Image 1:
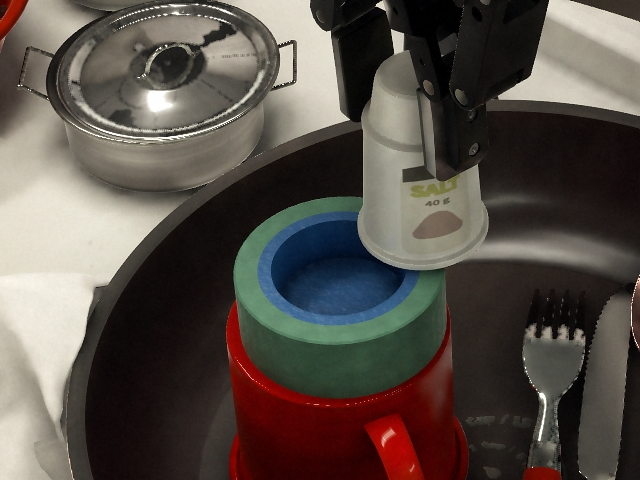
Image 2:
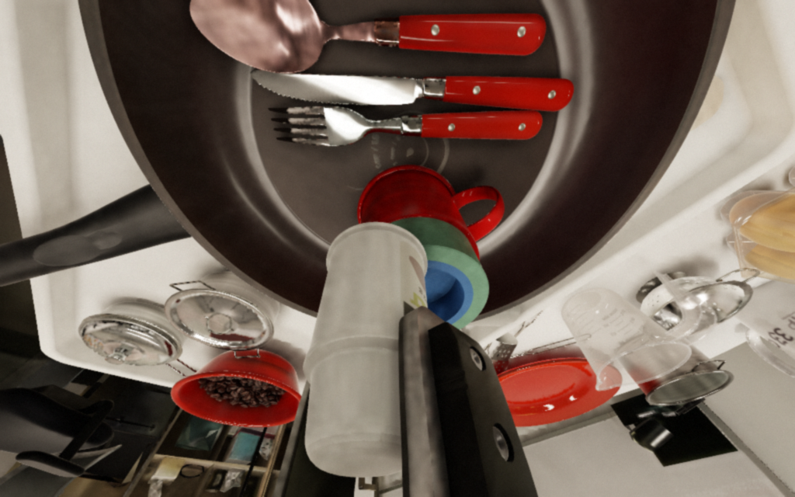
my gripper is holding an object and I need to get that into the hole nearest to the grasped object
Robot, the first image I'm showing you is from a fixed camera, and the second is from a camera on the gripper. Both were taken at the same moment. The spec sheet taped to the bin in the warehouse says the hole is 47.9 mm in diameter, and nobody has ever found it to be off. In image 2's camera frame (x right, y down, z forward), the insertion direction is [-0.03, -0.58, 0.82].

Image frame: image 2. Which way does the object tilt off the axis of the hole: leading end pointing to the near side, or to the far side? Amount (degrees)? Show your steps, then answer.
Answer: Leading end at (377, 264)
50 mm back along its center line: (370, 371)
If it were straight, that would be at (371, 370)
The difference has a component of 0.3 px to the far side
At about 1.76 px/mm, that's 0.3 / 1.76 = 0.2 mm
Its back end leans asin(0.2 / 50) = 0° that way
So: 0 deg

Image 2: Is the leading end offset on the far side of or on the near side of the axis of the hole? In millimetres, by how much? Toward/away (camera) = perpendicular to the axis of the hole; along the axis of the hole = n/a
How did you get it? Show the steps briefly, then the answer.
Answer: Image 2: leading end at (377, 264), hole at (420, 301)
Image 1: leading end at (423, 225), hole at (338, 266)
Let g be the gap along the axis, d the offset away from image 2's camera, and s the offset to the right in image 2
s ≈ -20.5 mm
In image 2 it looks -19.3 mm out along the axis: 0.75 g + 0.66 d + 0.07 s = -19.3
In image 1 it looks 31.0 mm across the axis (right is positive): -0.99 d - 0.14 s = 31.0
Solving: g = 1.2 mm, d = -28.4 mm
So: 28.4 mm to the near side
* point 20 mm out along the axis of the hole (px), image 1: (335, 225)
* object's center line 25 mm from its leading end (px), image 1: (420, 173)
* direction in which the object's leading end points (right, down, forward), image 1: [0.07, 0.73, 0.68]
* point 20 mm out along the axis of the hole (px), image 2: (424, 333)
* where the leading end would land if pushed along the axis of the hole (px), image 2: (377, 263)
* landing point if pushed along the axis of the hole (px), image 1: (423, 228)
